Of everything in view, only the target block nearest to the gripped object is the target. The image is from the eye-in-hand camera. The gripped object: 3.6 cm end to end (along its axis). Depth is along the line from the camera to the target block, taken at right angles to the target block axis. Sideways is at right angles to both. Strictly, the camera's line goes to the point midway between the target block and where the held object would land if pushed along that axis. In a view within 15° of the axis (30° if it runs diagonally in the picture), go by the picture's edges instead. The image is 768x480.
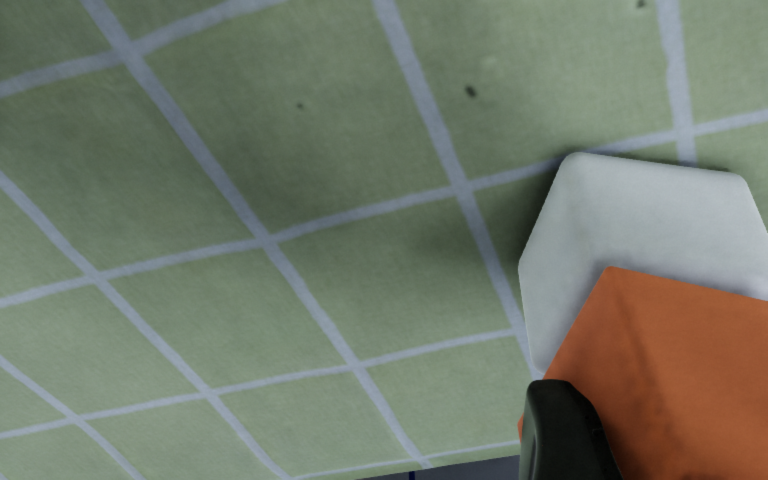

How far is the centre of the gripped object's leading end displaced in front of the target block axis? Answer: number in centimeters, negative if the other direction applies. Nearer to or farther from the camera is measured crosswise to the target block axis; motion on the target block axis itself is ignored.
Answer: +0.5

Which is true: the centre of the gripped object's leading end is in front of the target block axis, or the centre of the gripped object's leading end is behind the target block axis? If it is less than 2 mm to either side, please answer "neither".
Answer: in front

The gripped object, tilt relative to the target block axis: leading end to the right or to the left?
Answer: left

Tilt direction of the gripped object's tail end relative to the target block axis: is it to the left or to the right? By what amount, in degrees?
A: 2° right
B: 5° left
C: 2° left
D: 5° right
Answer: D

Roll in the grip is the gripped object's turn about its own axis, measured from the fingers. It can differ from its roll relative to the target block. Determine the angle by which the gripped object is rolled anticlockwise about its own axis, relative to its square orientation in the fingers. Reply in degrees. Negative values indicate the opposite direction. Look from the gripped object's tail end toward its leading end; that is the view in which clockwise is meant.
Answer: -16

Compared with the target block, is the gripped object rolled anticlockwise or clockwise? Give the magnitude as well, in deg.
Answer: 6° clockwise

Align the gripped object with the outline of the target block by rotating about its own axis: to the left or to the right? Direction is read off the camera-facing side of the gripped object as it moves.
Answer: left

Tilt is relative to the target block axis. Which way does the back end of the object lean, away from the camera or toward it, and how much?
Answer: Toward the camera, 9 degrees.
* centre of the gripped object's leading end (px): (660, 369)
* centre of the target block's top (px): (654, 338)
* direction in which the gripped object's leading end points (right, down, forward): [-0.01, -0.61, 0.80]
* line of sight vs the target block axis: 56°
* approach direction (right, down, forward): [0.01, -0.74, 0.68]
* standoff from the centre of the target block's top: 0.9 cm
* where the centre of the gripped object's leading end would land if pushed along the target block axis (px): (648, 322)
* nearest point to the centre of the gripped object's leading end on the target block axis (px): (666, 385)
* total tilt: 10°
